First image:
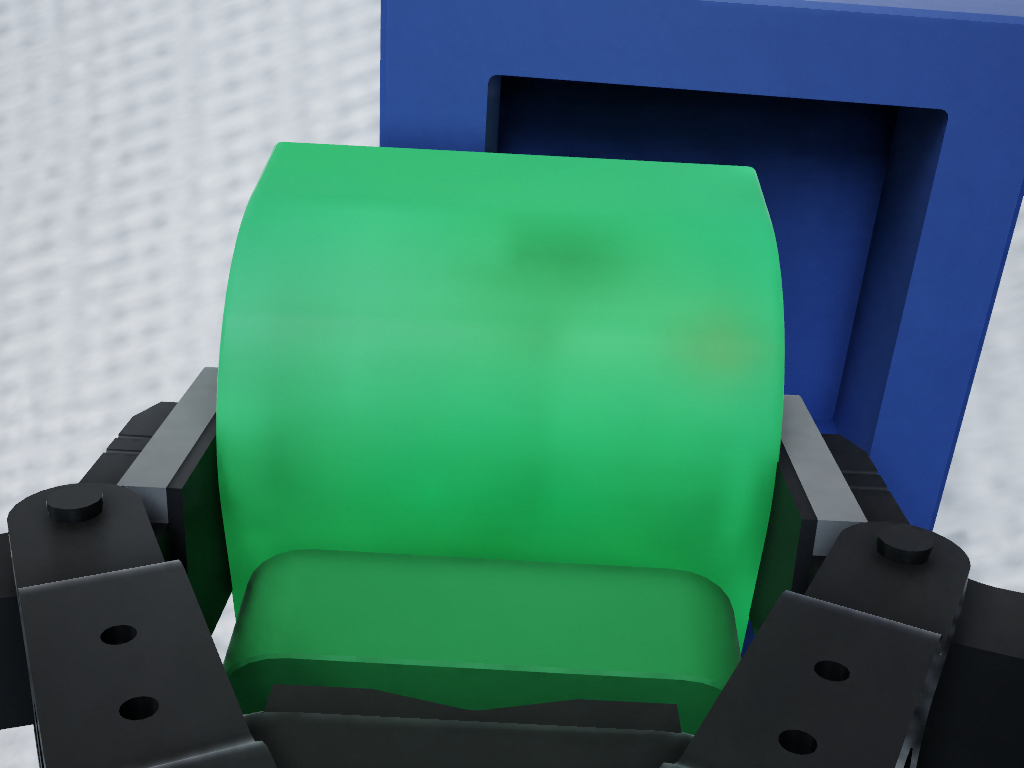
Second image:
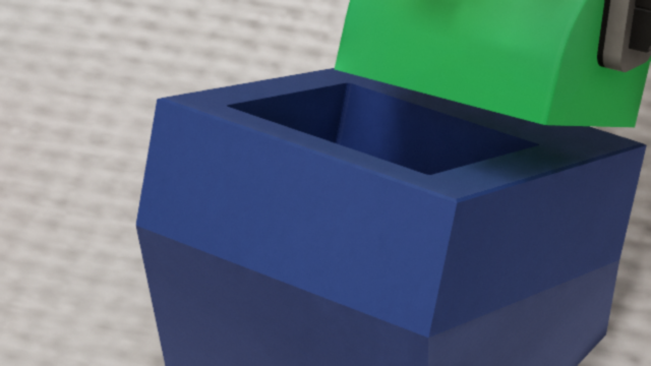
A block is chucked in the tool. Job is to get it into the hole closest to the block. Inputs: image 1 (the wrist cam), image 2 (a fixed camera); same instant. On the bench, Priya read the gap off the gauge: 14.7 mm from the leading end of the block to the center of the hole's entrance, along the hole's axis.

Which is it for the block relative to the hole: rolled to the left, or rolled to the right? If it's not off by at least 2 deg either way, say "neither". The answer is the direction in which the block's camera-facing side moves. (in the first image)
neither

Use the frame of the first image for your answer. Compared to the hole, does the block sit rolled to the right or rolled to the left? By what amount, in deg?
1 deg left

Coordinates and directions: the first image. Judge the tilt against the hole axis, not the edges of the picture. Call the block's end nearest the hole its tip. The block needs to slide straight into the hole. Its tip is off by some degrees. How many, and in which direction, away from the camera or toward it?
8 degrees, toward the camera.

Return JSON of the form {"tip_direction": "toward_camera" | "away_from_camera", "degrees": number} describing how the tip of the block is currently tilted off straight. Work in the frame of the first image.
{"tip_direction": "toward_camera", "degrees": 8}

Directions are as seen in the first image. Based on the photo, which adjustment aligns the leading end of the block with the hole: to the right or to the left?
Right

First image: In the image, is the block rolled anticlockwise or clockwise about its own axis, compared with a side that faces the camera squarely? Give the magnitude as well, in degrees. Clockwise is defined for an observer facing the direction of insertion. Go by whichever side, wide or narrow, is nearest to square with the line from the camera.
1 deg anticlockwise

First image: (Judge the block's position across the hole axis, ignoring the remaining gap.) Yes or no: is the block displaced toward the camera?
No

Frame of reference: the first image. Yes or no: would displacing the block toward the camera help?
Yes

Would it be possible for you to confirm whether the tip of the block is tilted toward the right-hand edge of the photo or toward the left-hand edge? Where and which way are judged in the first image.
It is tilted toward the left-hand edge.

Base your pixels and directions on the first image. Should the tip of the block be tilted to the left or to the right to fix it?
The tip should be tilted to the right.
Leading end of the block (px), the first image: x=505, y=355
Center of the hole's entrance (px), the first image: x=688, y=302
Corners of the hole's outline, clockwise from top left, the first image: x=488, y=74, x=950, y=109, x=859, y=499, x=468, y=464
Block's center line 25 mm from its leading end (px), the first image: x=498, y=465
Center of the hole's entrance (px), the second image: x=385, y=125
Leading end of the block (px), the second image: x=487, y=98
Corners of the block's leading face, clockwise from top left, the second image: x=332, y=68, x=438, y=76, x=636, y=127, x=545, y=125
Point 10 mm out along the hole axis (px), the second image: x=392, y=90
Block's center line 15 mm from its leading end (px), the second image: x=500, y=44
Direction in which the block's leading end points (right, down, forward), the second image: [-0.21, 0.97, 0.13]
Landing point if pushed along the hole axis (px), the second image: x=476, y=151
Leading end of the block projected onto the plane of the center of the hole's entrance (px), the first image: x=513, y=313
